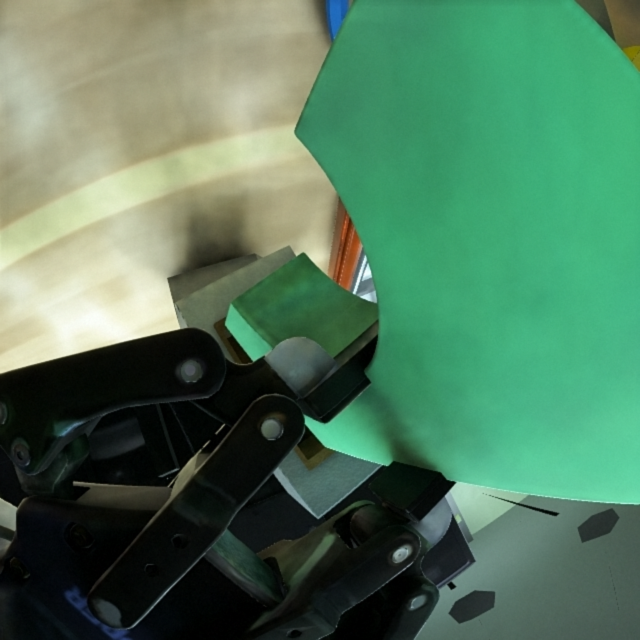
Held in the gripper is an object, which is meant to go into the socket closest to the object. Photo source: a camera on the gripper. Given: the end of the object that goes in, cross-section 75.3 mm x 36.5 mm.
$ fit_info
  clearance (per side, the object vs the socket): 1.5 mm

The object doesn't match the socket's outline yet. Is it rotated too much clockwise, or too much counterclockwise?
It's rotated too much counterclockwise.

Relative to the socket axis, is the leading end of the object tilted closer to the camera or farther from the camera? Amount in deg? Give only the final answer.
1° farther

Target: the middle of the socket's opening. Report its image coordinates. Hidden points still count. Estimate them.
(296, 376)

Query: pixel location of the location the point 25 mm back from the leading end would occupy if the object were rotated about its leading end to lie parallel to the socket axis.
(321, 356)

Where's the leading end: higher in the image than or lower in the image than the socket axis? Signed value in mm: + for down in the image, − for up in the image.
-4.9

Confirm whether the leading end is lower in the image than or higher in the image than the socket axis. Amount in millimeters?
4.9 mm higher

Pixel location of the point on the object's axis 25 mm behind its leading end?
(320, 356)

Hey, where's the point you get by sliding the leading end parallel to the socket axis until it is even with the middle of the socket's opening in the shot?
(295, 367)
